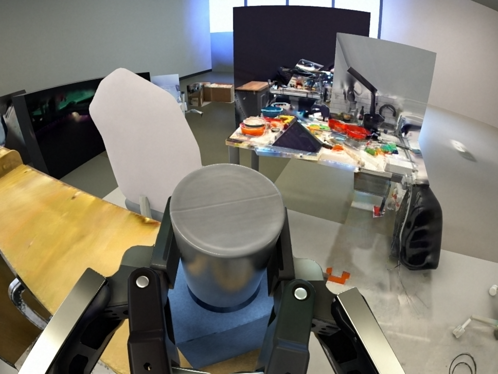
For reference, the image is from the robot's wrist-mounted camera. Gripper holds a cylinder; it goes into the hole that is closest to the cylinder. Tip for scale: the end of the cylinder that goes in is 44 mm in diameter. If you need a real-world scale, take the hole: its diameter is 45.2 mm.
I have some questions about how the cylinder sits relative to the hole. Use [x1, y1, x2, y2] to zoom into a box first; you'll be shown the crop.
[110, 114, 370, 374]
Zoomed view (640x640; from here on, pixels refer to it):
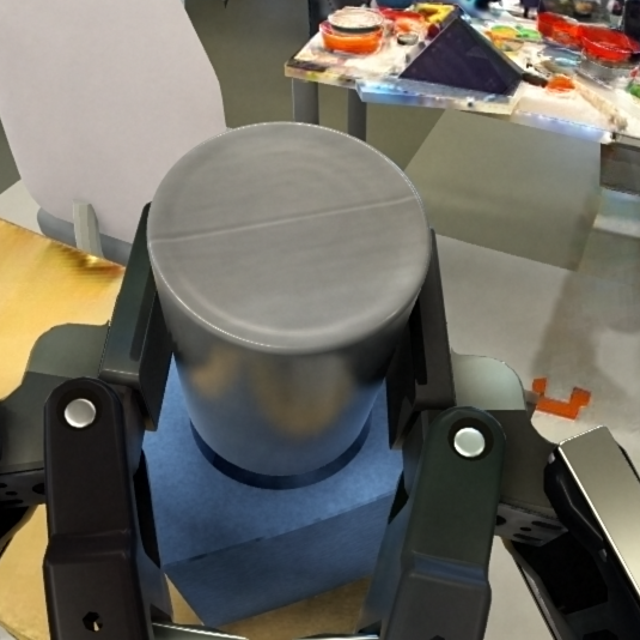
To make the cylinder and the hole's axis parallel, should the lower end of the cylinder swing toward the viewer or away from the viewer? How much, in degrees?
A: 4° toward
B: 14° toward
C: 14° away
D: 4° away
B
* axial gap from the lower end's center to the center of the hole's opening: 9.4 mm
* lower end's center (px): [277, 386]
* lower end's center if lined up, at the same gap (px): [276, 385]
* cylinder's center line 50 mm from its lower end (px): [289, 266]
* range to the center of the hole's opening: 15.3 cm
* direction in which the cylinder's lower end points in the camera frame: [-0.13, 0.67, 0.73]
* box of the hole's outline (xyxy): [189, 340, 372, 489]
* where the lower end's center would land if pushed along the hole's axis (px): [280, 408]
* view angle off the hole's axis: 35°
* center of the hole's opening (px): [279, 408]
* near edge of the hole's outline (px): [291, 489]
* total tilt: 15°
